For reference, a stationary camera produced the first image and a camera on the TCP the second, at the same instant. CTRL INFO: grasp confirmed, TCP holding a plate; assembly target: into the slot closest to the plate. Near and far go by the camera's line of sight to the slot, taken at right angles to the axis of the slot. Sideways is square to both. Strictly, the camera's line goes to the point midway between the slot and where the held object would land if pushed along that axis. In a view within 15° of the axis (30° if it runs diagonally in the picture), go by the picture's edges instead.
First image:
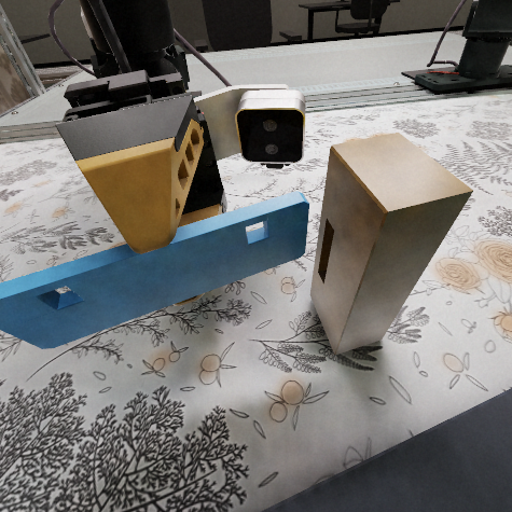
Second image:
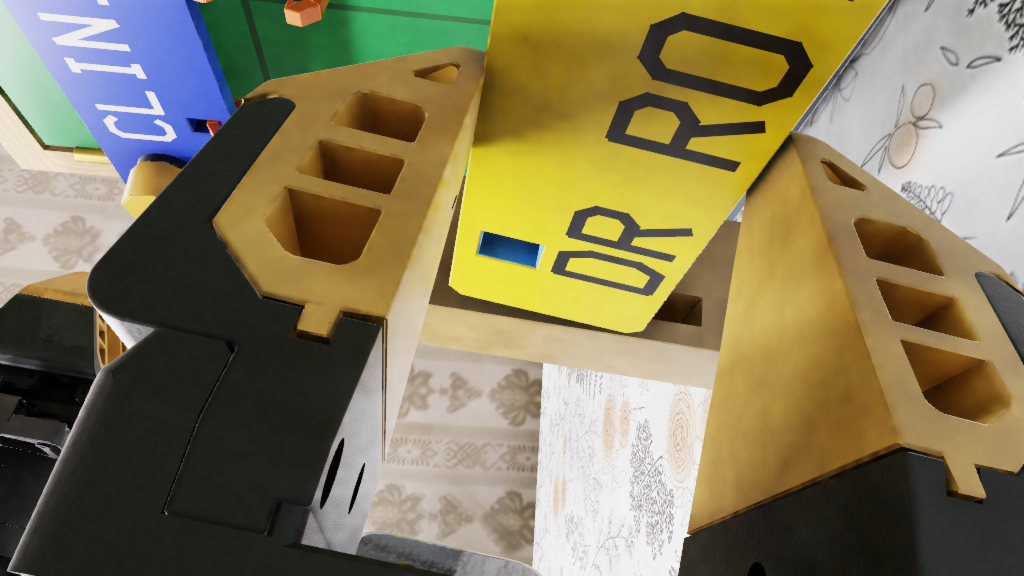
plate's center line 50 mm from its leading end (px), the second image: [600, 175]
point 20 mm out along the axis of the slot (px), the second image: [630, 263]
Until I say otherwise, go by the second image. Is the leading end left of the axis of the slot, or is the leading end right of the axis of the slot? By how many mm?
left, 13.4 mm
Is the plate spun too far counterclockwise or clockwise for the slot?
Clockwise
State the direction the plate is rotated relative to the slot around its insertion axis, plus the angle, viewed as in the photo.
clockwise, 4°
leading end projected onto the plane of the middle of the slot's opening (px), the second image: [541, 314]
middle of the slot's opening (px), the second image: [610, 297]
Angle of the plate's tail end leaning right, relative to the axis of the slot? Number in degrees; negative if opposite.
1
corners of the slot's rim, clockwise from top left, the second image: [520, 267], [702, 297], [701, 327], [516, 297]
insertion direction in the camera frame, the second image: [-0.10, 0.38, 0.92]
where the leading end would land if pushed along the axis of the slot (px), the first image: [321, 221]
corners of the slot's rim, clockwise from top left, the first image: [326, 217], [334, 230], [323, 284], [317, 271]
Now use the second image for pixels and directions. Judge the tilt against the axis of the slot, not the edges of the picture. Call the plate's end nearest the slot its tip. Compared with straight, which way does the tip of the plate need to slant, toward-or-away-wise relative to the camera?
Away from the camera
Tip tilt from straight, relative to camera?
5° toward the camera.
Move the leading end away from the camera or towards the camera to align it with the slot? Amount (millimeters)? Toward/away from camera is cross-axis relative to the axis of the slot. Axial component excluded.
away, 12.3 mm
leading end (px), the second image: [546, 300]
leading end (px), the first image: [304, 225]
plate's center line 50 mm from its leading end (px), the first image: [201, 260]
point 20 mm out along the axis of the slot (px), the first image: [287, 264]
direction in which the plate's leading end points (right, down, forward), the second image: [-0.15, 0.45, 0.88]
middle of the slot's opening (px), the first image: [325, 254]
